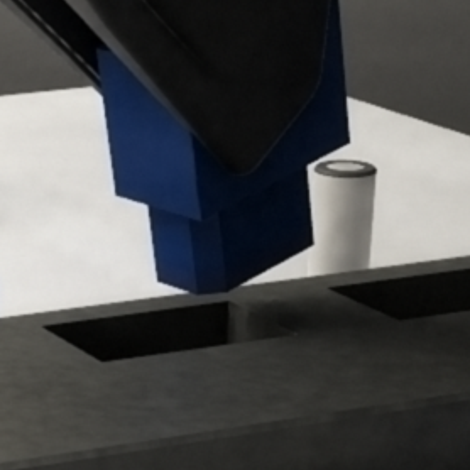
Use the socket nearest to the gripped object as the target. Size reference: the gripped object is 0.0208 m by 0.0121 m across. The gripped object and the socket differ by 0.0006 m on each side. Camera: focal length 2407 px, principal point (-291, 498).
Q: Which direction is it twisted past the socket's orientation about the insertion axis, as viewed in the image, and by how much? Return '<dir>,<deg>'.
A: counterclockwise,14
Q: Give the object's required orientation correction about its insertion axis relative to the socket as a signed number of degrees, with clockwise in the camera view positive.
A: 14°
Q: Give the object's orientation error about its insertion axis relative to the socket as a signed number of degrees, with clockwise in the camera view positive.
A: -14°
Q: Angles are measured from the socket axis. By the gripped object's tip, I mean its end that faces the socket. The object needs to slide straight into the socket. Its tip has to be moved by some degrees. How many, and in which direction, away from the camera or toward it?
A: 10 degrees, toward the camera.
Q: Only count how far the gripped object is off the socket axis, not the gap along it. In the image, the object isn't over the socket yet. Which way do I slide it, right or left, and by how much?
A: Left, 7 mm
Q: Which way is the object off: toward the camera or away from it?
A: Away from the camera, 7 mm.
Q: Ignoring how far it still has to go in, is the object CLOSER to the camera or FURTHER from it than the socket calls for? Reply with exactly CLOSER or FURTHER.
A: FURTHER
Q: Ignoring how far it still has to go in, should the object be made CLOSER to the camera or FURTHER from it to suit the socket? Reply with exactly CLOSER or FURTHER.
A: CLOSER
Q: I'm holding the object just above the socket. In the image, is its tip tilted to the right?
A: Yes
